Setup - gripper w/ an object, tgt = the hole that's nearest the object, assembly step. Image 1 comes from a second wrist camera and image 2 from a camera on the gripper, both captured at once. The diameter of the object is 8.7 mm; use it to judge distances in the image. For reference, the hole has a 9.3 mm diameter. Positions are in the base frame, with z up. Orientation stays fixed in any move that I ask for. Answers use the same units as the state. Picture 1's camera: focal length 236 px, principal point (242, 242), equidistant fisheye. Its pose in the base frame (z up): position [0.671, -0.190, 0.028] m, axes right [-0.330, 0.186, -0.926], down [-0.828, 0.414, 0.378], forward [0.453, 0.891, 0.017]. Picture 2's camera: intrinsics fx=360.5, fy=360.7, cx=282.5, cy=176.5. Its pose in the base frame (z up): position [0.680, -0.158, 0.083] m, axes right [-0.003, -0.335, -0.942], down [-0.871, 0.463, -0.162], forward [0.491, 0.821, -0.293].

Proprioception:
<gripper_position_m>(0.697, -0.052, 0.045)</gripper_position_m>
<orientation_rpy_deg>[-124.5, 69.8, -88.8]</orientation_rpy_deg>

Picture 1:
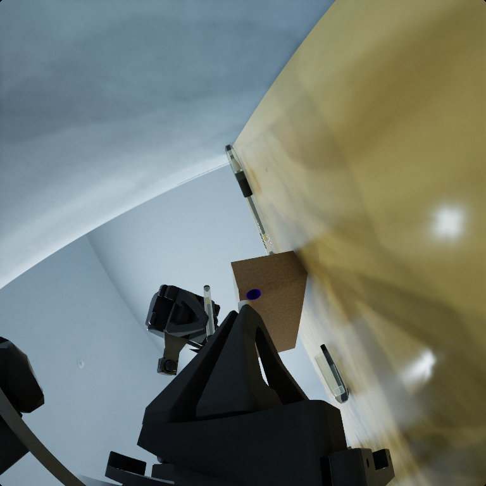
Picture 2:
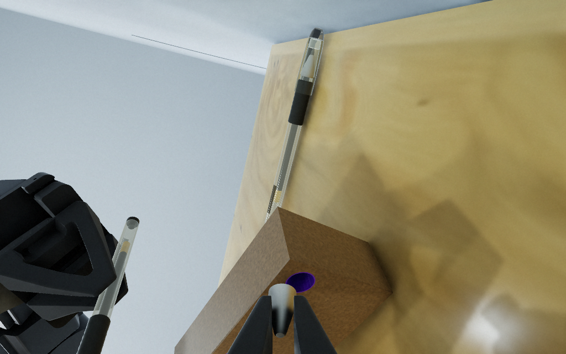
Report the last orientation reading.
[-124.5, 69.8, -88.8]
